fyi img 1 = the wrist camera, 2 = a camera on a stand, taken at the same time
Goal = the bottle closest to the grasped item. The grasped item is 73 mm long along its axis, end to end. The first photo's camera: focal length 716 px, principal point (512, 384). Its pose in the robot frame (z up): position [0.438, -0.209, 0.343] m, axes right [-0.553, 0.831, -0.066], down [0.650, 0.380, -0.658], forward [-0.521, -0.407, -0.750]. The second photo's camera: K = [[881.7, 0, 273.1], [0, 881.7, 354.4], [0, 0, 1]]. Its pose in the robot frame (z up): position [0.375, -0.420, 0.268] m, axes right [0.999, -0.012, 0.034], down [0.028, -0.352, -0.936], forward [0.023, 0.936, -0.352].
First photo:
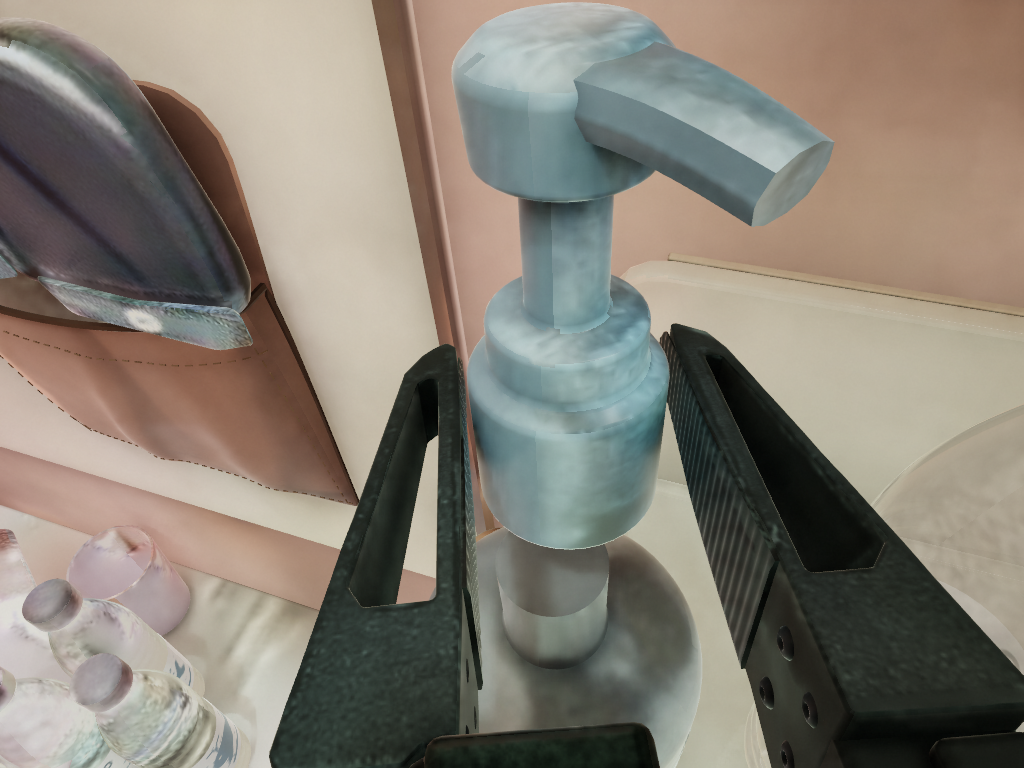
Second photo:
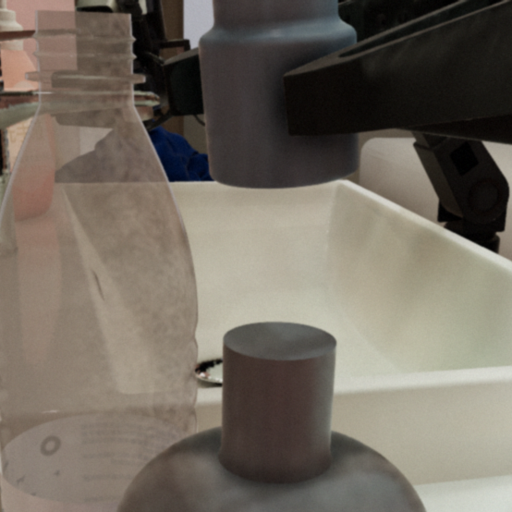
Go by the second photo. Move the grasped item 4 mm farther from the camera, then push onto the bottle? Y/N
No. That move goes the wrong way. Tilt the grasped item's upper end 5° right and 3° farther from the camera, pivoting on its lower end. Move the grasped item 4 mm closer to the camera. Then guide it straight on.
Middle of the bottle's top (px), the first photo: (552, 562)
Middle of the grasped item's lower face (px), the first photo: (567, 478)
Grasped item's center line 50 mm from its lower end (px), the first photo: (565, 215)
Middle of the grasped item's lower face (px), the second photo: (284, 172)
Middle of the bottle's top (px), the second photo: (279, 339)
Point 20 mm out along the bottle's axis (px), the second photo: (283, 245)
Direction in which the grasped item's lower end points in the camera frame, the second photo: [0.06, 0.91, 0.40]
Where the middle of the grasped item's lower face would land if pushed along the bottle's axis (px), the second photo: (278, 333)
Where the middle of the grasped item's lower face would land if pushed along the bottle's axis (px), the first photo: (569, 570)
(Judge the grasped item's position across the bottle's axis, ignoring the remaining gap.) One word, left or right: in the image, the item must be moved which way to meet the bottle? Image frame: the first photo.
left
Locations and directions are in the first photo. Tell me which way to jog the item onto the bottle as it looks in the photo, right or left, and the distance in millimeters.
Left, 3 millimeters
